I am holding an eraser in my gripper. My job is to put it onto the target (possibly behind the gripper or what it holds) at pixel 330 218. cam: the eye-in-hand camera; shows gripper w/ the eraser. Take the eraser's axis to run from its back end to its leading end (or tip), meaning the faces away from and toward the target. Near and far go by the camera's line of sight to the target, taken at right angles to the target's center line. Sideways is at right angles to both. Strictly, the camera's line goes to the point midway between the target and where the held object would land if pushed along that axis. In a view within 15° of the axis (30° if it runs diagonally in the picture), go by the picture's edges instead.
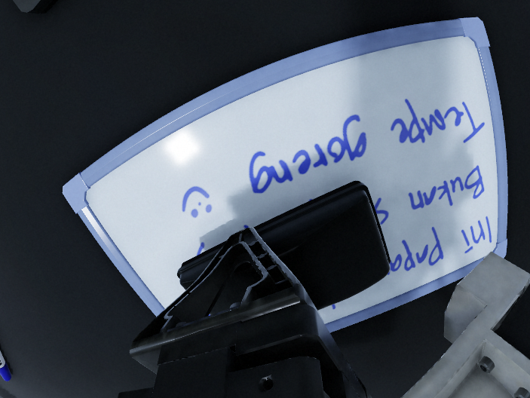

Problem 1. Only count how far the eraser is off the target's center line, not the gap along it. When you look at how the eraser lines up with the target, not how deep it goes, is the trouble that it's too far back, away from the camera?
Yes
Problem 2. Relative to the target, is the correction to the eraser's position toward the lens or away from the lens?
Toward the lens
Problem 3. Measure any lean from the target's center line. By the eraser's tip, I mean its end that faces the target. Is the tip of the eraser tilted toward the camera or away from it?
toward
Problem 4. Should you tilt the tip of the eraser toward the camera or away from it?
away
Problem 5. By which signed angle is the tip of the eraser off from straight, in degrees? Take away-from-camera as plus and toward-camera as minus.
-6°
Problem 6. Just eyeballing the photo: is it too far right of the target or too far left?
It's too far left.
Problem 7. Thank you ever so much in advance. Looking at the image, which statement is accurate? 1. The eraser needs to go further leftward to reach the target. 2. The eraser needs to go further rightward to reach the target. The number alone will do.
2
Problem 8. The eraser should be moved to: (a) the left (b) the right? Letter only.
b
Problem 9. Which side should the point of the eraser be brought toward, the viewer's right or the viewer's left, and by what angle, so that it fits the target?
The viewer's left, 2°
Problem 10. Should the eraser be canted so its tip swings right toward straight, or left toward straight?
Left
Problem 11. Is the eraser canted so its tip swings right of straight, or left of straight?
Right
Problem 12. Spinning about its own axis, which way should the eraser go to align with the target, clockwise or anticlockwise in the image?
It should go clockwise.
